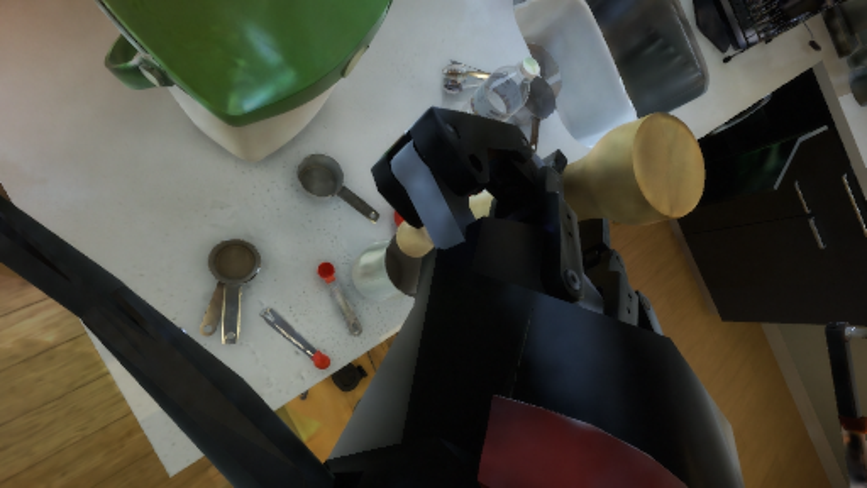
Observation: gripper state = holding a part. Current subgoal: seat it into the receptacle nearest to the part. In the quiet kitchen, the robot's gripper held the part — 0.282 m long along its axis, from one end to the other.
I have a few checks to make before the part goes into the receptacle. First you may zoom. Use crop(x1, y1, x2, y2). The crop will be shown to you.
crop(270, 140, 500, 370)
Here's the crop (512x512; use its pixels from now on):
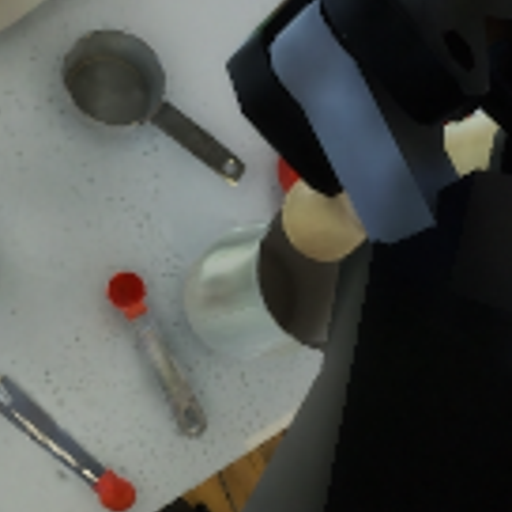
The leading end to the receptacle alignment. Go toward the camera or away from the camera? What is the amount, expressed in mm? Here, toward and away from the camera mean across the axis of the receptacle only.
0 mm
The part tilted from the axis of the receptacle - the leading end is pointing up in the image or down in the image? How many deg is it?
3 deg up
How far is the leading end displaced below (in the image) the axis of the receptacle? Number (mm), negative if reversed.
-26
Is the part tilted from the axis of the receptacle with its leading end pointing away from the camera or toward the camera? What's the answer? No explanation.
away
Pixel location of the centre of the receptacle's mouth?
(333, 270)
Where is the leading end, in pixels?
(323, 216)
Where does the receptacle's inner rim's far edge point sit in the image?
(397, 246)
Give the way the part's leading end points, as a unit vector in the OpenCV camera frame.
[-0.37, 0.08, 0.93]
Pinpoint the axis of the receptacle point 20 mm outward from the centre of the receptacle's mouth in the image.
(349, 266)
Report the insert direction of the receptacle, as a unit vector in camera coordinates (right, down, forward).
[-0.43, 0.15, 0.89]
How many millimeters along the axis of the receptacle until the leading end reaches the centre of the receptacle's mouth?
Hard to tell at this size: roughly 0 to 31 mm. A closer look would help.
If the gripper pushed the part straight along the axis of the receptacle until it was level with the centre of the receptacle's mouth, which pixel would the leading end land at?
(315, 220)
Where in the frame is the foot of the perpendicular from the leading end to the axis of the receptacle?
(341, 268)
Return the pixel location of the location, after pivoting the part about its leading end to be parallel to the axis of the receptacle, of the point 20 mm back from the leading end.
(340, 209)
